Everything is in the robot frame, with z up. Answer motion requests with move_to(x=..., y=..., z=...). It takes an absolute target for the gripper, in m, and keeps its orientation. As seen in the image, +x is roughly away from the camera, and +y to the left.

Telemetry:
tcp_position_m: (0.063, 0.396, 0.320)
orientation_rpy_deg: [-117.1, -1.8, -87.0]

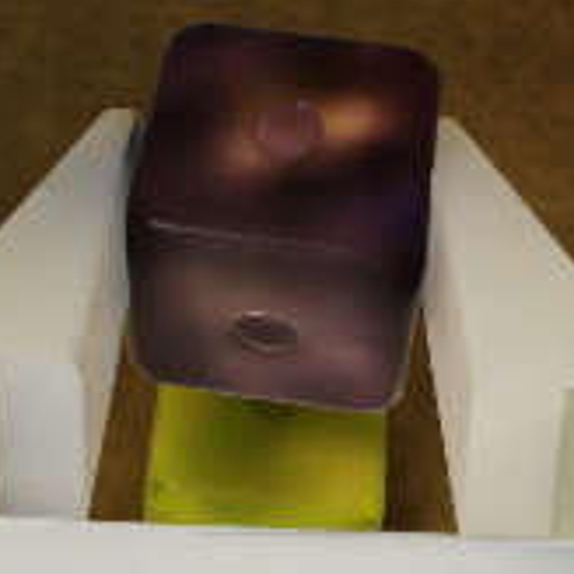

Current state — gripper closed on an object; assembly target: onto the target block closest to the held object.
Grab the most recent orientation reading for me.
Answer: [-117.1, -1.8, -87.0]
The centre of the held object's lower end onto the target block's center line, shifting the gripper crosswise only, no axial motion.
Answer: move_to(x=0.063, y=0.396, z=0.320)
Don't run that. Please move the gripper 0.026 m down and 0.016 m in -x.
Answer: move_to(x=0.047, y=0.396, z=0.294)
